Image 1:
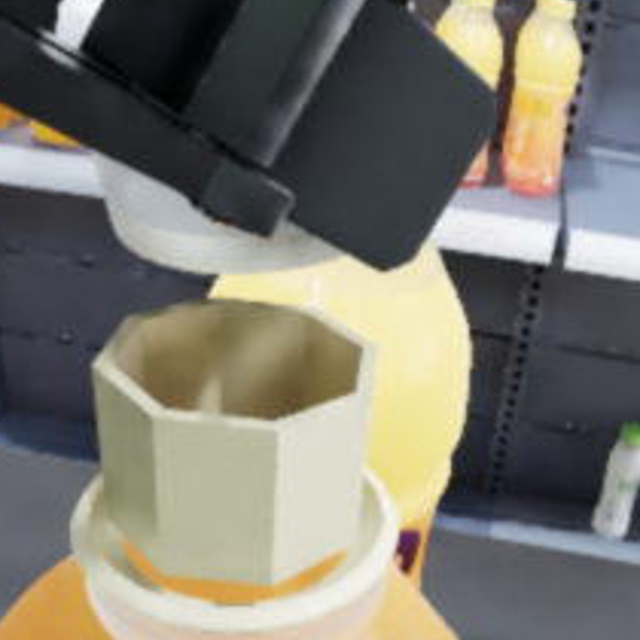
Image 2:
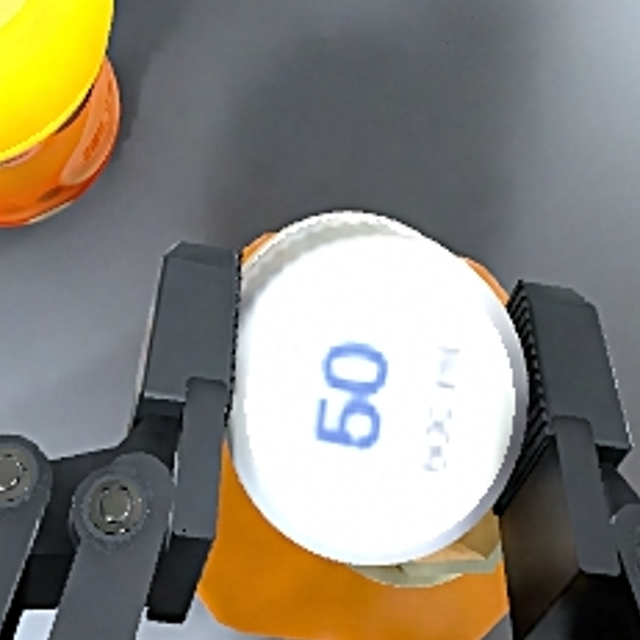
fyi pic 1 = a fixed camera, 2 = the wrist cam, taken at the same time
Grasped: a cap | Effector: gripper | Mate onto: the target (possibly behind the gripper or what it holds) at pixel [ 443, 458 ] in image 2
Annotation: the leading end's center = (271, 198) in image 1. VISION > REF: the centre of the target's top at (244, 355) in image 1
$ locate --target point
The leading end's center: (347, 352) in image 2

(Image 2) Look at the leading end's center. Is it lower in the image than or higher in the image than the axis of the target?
Higher
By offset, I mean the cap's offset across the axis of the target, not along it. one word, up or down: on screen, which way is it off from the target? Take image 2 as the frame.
up
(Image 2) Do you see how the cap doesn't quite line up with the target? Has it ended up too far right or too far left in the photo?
It's ended up too far left.
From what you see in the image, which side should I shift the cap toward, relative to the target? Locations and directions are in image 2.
The right
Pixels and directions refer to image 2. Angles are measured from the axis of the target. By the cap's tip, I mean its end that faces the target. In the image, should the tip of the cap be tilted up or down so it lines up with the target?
down
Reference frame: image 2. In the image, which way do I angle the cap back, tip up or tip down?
Tip down
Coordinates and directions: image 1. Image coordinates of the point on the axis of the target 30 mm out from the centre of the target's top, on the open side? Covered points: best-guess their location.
(249, 4)
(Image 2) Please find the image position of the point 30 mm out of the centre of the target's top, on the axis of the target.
(520, 482)
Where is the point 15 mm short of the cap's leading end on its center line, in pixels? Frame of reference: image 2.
(370, 385)
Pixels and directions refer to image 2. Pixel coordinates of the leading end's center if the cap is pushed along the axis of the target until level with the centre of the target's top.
(334, 352)
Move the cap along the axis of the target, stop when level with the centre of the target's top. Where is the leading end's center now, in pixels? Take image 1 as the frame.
(268, 280)
